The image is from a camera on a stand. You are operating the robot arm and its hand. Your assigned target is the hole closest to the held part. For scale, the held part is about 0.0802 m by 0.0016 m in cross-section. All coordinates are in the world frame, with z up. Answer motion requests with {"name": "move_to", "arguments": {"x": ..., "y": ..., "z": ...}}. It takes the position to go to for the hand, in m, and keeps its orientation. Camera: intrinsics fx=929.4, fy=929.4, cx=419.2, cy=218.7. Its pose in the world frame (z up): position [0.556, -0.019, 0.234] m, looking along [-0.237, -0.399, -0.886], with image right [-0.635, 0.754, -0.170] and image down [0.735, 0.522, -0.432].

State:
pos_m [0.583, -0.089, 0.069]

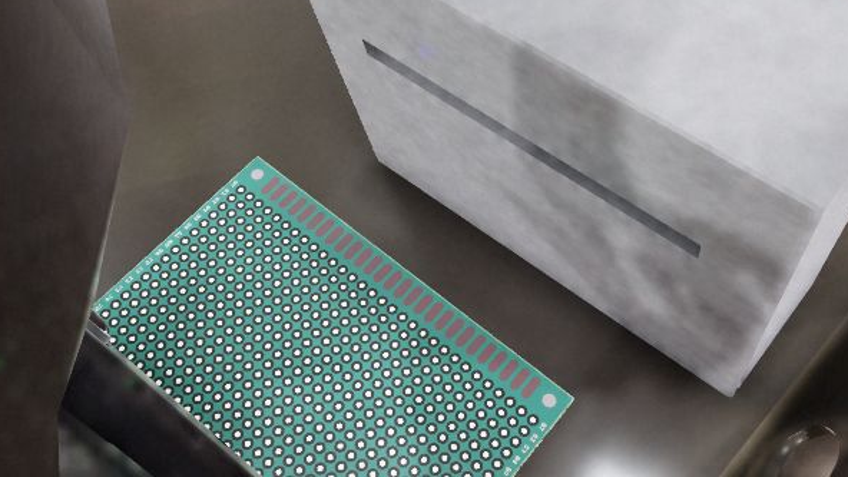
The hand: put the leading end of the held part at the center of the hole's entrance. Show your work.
Now at [0.583, -0.089, 0.069]
Move by [-0.035, 0.000, 0.000]
x: 0.583 - 0.035 = 0.548
y: -0.089 + 0.000 = -0.089
z: 0.069 + 0.000 = 0.069
Answer: {"name": "move_to", "arguments": {"x": 0.548, "y": -0.089, "z": 0.069}}
